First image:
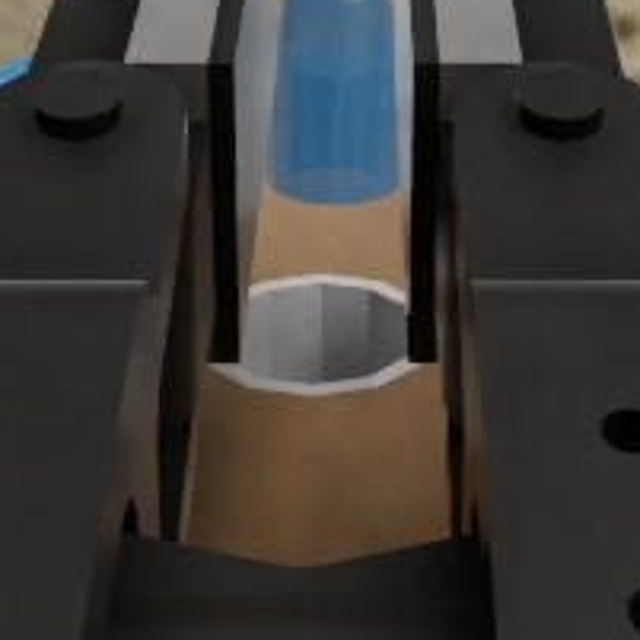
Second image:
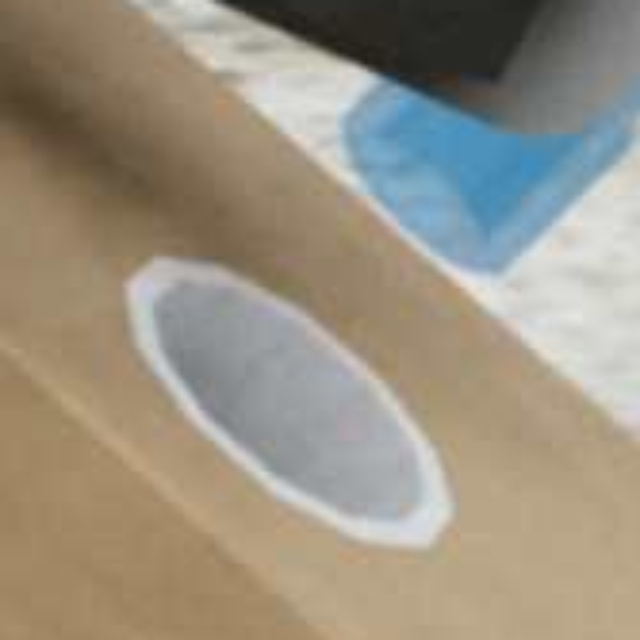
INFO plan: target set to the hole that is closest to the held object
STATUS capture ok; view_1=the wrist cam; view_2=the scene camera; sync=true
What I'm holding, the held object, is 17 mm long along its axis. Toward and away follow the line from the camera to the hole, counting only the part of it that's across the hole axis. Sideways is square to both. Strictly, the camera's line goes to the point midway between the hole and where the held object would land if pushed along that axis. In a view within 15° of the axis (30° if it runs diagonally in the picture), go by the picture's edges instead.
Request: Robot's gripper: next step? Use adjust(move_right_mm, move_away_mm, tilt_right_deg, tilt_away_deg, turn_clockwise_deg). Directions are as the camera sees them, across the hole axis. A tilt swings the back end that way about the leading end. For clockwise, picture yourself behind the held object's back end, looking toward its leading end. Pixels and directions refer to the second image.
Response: adjust(1.6, 2.0, -4, 0, 0)
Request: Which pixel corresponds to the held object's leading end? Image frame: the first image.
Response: (334, 183)
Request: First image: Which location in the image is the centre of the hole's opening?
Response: (317, 331)
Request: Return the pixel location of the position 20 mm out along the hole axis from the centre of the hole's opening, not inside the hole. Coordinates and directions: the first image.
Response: (315, 103)
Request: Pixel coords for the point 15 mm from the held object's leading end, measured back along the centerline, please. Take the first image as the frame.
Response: (336, 2)
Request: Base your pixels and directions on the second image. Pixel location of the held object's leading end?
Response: (422, 195)
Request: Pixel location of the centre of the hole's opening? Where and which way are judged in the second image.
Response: (289, 399)
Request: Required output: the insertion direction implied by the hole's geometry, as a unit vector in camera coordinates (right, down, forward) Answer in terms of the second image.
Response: [-0.56, 0.72, 0.41]
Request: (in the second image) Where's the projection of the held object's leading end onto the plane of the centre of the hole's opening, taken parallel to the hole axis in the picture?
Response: (255, 391)
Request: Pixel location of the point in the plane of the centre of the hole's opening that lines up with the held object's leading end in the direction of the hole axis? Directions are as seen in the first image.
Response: (335, 342)
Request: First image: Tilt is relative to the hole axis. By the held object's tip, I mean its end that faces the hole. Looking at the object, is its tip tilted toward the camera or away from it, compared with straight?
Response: toward
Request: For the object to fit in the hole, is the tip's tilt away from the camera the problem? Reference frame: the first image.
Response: No
